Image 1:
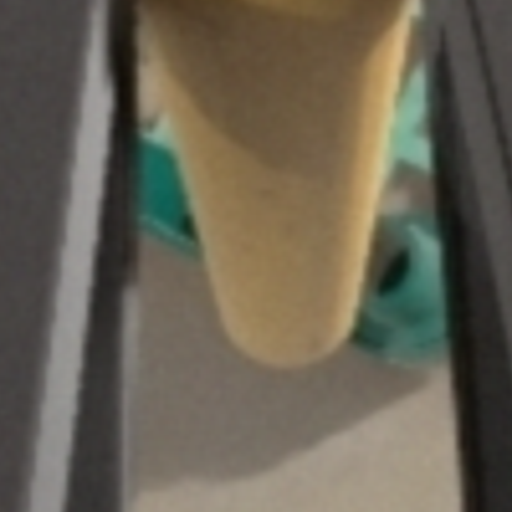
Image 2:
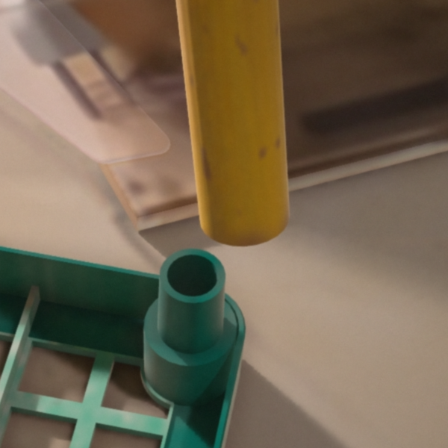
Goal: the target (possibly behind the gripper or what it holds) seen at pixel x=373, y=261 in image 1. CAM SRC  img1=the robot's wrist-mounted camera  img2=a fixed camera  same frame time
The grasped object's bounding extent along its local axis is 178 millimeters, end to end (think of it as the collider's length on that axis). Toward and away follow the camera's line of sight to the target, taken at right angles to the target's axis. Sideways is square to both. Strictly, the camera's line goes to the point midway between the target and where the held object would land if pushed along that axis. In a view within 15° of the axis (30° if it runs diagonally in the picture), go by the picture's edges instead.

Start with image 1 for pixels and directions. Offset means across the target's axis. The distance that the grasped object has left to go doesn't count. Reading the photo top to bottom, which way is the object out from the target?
Toward the bottom
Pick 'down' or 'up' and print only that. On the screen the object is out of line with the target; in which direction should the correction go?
up
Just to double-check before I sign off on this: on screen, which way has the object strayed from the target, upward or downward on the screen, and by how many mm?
Downward, 11.1 mm
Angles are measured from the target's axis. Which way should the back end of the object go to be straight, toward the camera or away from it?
Away from the camera, by 13°.
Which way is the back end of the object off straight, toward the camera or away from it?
Toward the camera, by 13°.
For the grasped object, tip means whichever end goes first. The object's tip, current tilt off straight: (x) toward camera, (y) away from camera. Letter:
y
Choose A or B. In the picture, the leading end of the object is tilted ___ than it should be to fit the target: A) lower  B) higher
A
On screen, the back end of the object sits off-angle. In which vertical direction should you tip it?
Down
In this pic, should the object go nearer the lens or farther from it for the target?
Nearer
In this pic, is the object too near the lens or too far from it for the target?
Too far
